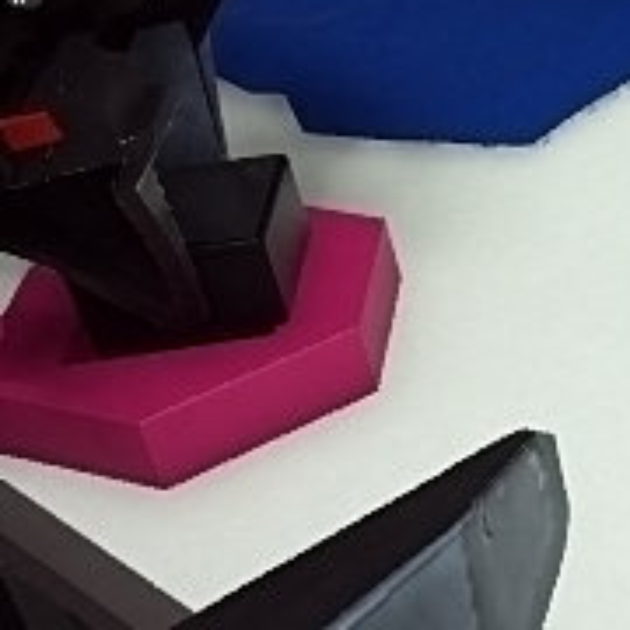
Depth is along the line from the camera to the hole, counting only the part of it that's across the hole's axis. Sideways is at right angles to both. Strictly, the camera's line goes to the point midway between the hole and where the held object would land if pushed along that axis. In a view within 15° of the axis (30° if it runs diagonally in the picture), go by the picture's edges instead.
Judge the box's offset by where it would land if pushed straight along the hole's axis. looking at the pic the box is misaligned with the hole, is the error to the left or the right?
to the right
